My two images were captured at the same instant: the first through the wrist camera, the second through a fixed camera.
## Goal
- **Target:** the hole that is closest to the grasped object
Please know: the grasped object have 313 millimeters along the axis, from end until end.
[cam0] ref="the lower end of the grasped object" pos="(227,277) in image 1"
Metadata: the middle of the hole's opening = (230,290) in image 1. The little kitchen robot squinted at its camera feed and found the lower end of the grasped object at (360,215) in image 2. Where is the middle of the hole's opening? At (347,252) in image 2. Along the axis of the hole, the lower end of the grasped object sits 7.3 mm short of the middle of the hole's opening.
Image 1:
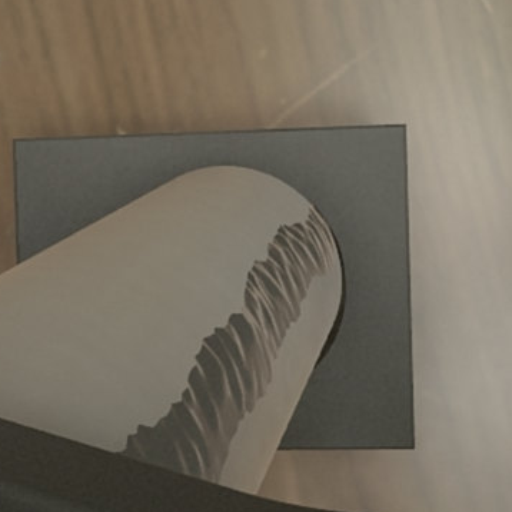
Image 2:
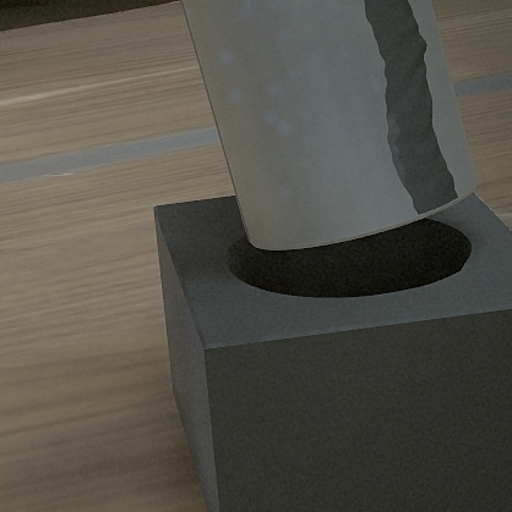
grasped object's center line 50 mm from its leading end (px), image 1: (154,356)
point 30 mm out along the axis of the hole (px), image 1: (219,305)
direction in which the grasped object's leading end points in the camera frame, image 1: [0.27, -0.19, 0.95]
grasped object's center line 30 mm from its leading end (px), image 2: (321,68)
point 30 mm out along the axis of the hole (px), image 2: (337,105)
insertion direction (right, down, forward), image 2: [0.12, 0.93, 0.34]
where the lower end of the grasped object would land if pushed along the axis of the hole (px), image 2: (363,250)
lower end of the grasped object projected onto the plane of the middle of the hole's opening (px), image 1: (230,275)

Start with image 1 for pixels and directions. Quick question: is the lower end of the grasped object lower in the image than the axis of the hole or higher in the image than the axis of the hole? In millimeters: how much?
higher, 3.1 mm

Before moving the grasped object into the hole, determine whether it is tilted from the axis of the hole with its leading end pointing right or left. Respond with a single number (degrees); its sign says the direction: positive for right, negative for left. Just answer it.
9

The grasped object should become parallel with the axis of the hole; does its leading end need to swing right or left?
left

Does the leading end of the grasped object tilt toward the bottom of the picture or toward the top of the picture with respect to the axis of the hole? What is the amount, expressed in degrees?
up, 10 degrees

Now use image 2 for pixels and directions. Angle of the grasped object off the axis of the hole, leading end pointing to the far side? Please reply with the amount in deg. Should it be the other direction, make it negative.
-8

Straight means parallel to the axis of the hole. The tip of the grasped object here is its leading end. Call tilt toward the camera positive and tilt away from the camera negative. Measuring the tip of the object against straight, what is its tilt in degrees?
+8°
